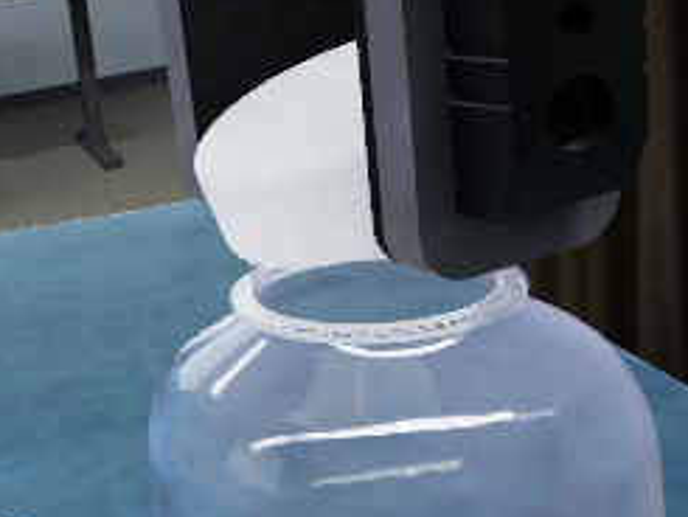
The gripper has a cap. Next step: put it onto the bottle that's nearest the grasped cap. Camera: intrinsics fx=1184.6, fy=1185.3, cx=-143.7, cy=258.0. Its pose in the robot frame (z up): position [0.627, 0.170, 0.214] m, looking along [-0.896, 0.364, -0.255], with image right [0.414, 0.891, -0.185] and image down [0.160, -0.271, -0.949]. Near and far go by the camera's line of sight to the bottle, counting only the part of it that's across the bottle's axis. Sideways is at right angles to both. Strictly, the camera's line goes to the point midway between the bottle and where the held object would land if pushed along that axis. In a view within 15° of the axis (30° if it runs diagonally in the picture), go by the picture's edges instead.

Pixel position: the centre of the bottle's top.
[371, 283]
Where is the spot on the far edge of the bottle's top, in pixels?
[368, 242]
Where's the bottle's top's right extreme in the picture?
[528, 274]
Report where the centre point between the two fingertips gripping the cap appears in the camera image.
[368, 160]
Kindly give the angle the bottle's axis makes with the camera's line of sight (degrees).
71 degrees
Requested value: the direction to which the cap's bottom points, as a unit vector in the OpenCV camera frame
[0.51, 0.81, 0.30]
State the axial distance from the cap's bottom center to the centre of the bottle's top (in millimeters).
11.5 mm
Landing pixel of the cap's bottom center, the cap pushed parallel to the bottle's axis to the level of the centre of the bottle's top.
[373, 283]
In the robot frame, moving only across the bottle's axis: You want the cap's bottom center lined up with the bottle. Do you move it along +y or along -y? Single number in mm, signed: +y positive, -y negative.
0.0
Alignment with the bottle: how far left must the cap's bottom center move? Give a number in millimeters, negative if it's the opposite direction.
0.2
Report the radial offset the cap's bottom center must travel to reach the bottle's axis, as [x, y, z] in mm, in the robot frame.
[-0.3, 0.0, 0.0]
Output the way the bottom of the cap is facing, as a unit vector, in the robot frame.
[0.07, 0.34, -0.94]
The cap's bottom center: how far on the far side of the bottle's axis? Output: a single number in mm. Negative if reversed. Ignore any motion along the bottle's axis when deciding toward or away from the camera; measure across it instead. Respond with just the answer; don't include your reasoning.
-0.2
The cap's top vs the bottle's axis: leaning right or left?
Left
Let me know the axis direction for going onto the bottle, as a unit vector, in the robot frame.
[0.00, 0.00, -1.00]
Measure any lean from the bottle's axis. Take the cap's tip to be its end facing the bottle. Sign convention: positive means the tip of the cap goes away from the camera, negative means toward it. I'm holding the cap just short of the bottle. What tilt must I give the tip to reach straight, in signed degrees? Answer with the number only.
-12
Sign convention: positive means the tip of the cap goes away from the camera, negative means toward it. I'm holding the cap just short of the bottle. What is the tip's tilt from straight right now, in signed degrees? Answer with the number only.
12
